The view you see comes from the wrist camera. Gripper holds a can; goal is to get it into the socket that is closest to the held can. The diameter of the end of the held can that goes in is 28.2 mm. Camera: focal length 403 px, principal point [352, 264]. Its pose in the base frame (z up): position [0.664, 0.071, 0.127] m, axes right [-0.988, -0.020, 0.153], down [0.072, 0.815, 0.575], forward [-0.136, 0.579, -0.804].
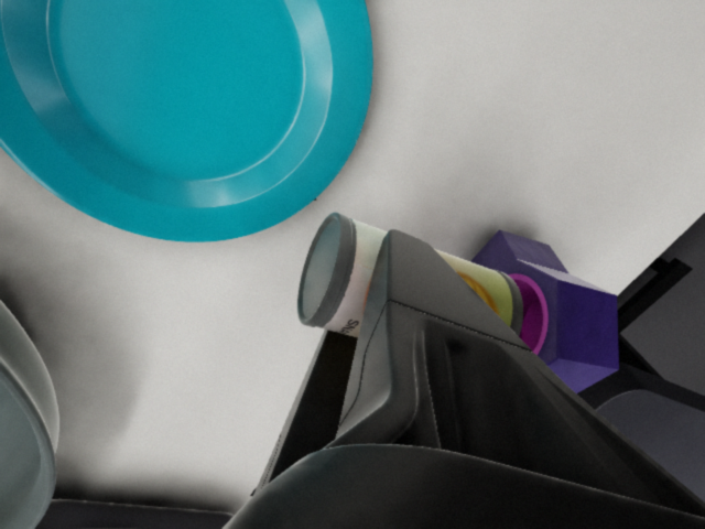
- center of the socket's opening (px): [508, 321]
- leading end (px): [485, 319]
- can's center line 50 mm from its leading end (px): [320, 271]
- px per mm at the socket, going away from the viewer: 2.1
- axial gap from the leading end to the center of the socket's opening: 22.9 mm
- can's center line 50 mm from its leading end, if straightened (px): [316, 283]
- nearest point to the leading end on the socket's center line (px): [451, 309]
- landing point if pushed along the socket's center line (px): [547, 332]

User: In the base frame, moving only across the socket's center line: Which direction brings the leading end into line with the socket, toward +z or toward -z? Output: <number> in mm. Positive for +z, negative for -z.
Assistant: -14.3

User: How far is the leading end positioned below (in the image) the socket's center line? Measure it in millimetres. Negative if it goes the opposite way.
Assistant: 0.7

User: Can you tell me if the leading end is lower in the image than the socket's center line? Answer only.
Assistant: yes

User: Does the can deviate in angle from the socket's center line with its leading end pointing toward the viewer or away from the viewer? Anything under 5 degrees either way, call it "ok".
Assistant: ok

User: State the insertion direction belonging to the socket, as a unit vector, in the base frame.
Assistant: [-0.94, 0.35, 0.00]

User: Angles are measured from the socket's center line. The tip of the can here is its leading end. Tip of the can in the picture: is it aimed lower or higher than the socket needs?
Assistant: lower

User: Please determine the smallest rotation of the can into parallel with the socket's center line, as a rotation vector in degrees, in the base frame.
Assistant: [0, -1, 3]

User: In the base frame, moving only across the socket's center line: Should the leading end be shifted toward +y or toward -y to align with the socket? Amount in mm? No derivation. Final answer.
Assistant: +y, 8.6 mm

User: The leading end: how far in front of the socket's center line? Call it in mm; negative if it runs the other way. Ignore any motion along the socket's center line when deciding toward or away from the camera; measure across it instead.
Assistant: 17.0

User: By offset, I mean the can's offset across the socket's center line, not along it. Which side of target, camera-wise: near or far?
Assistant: Near.

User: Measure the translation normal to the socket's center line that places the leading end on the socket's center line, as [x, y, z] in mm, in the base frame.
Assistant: [3.2, 8.6, -14.3]
